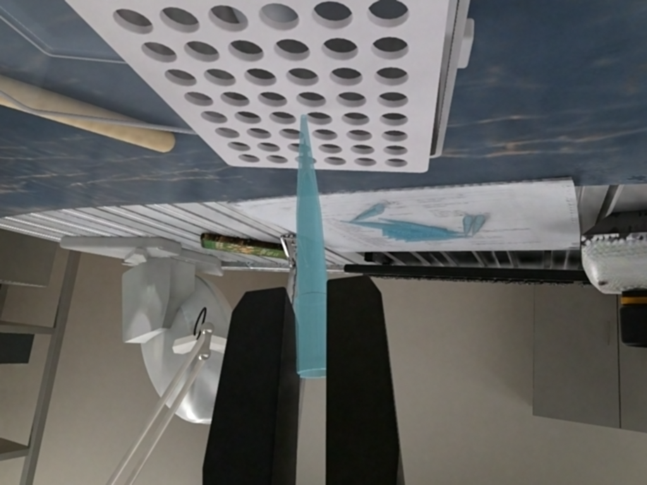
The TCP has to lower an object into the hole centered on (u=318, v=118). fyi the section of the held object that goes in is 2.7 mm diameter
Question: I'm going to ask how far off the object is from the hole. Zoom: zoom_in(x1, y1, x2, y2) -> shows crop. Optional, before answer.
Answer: zoom_in(250, 90, 390, 230)
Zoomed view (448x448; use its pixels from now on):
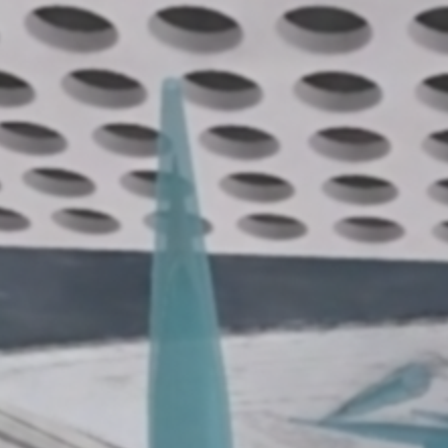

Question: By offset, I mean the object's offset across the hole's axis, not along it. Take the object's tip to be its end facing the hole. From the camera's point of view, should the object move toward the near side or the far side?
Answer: Toward the far side.

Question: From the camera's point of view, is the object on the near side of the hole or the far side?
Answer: The near side.

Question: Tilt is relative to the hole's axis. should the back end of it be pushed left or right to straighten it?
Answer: left

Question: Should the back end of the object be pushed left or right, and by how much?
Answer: Left, 8°

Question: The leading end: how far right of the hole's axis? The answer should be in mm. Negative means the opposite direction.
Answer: -4

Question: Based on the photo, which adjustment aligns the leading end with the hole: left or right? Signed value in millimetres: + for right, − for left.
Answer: 4

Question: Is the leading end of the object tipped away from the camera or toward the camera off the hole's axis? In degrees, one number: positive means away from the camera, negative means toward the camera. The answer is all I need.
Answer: 16

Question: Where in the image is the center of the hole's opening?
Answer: [219, 92]

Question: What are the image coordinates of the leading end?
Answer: [170, 83]

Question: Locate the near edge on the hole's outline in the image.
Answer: [222, 71]

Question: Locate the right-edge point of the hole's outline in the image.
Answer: [262, 97]

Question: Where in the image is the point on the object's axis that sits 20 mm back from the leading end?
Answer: [181, 276]

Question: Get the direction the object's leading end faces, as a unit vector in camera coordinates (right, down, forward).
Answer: [-0.06, -0.89, 0.45]

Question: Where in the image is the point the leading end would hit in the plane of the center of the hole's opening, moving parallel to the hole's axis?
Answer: [173, 63]
